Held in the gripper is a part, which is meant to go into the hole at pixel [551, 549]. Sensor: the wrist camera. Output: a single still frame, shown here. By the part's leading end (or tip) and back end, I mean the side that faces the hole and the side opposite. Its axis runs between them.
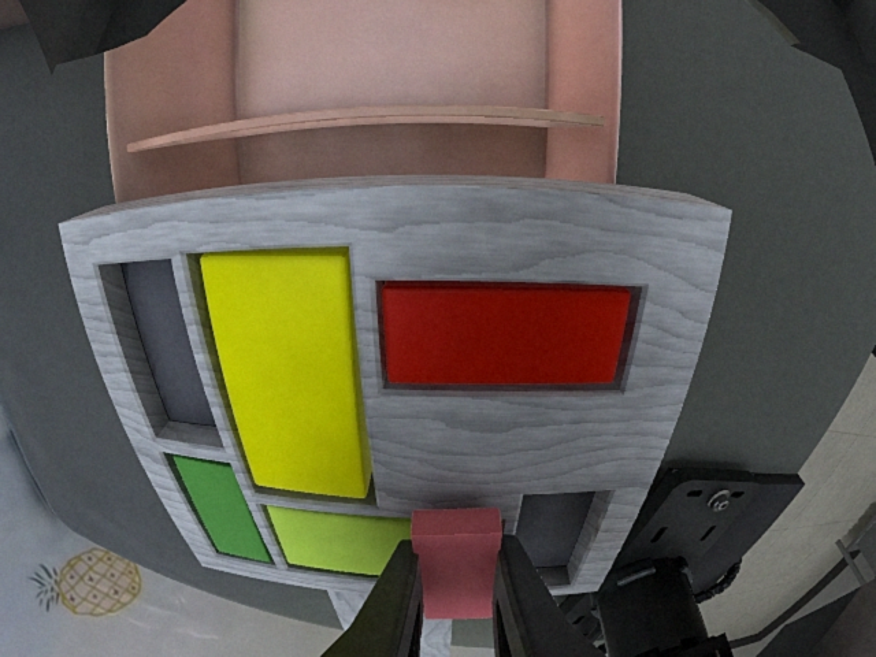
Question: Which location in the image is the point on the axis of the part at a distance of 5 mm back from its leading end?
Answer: [457, 576]
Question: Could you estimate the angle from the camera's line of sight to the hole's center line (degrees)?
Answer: 57.6 deg
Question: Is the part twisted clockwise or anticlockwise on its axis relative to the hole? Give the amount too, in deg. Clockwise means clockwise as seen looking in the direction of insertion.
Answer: Anticlockwise, 2.8 deg
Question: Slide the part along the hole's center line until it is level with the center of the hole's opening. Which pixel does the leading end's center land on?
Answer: [457, 549]
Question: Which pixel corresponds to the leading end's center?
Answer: [457, 559]
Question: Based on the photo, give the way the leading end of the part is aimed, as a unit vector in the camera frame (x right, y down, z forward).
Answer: [0.02, -0.44, 0.90]
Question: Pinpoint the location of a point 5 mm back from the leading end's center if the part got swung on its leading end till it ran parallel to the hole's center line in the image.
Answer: [457, 576]
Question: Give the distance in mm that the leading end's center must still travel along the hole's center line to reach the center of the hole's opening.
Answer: 3 mm
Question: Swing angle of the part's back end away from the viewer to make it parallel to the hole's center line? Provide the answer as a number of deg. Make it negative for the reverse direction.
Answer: 0.3
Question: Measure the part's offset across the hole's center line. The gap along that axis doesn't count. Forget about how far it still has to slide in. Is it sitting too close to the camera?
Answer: Yes
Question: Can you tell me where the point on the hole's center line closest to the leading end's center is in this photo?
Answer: [553, 559]
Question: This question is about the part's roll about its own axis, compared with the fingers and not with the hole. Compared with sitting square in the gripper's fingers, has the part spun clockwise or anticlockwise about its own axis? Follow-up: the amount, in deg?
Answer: Anticlockwise, 1.3 deg
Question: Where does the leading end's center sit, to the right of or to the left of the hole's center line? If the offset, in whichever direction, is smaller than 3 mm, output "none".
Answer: Left
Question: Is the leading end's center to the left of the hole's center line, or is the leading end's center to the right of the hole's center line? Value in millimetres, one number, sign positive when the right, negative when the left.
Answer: -24
